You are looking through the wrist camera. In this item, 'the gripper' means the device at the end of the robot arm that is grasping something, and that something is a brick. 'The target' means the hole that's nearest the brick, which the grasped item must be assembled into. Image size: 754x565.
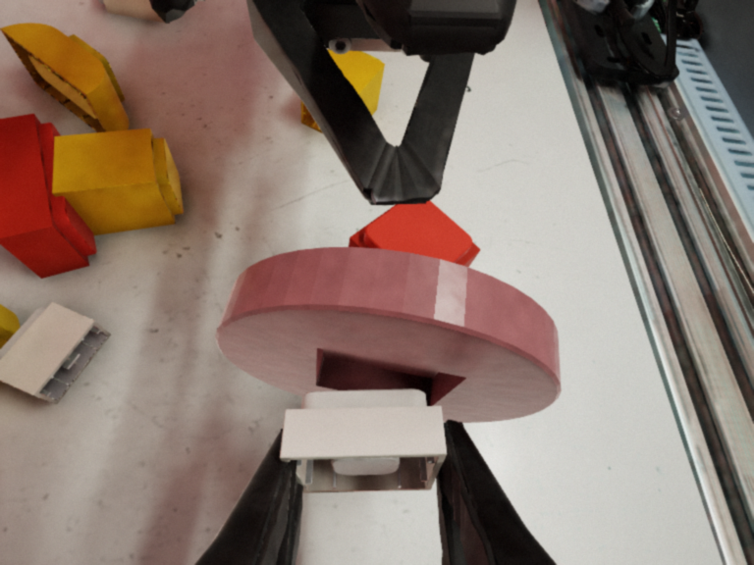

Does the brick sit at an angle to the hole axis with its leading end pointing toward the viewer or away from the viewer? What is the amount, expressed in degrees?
away, 9°
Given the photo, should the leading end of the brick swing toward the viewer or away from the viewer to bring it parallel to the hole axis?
toward
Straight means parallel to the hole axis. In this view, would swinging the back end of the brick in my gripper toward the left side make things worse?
No
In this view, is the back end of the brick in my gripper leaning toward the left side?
No
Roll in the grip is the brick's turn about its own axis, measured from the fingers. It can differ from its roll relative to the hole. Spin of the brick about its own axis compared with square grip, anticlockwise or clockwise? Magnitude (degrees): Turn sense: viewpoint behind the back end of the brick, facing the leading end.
anticlockwise, 2°
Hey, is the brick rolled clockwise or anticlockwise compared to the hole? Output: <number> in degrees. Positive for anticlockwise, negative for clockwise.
9
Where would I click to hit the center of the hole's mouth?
(381, 382)
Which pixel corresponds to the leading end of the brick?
(365, 412)
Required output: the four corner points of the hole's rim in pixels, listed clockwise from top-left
(316, 347), (467, 377), (429, 407), (316, 385)
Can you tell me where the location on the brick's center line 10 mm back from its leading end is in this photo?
(365, 455)
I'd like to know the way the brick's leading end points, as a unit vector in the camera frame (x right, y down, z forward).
[-0.02, -0.79, 0.61]
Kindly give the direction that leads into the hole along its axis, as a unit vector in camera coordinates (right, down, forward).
[0.16, -0.86, 0.48]
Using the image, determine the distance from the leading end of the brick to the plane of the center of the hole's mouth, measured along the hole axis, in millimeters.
8 mm
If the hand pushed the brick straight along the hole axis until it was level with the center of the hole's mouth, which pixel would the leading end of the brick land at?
(370, 380)
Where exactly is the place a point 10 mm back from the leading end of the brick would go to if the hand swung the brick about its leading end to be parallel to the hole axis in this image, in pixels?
(357, 456)
